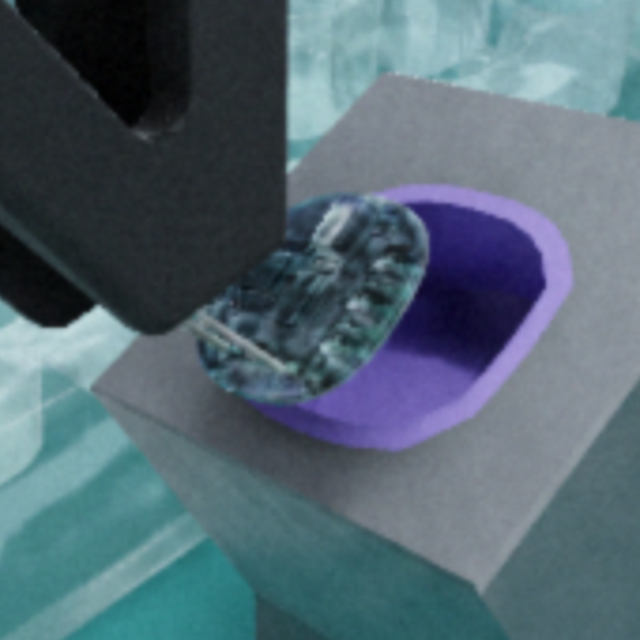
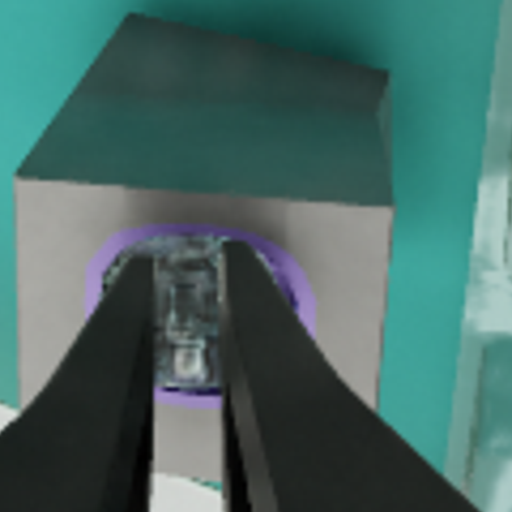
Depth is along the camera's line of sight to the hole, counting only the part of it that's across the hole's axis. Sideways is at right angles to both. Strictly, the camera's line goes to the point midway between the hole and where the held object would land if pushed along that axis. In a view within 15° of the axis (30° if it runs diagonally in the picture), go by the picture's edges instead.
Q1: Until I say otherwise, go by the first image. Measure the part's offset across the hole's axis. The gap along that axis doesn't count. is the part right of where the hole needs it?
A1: no

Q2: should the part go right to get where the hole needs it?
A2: yes

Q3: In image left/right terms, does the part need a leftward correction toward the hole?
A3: No

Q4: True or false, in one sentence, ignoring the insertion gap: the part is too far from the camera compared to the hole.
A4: False, it is not too far from the camera.

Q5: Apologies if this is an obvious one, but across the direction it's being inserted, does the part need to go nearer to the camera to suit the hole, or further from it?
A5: further

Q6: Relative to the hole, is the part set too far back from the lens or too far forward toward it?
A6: Too far forward toward the lens, 3.0 mm.

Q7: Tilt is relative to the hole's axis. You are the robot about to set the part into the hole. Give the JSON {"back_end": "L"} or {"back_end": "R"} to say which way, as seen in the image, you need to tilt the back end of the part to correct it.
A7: {"back_end": "R"}

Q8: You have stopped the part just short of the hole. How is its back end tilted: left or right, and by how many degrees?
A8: Left, 10.2°

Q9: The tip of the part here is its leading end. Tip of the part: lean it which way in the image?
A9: Left
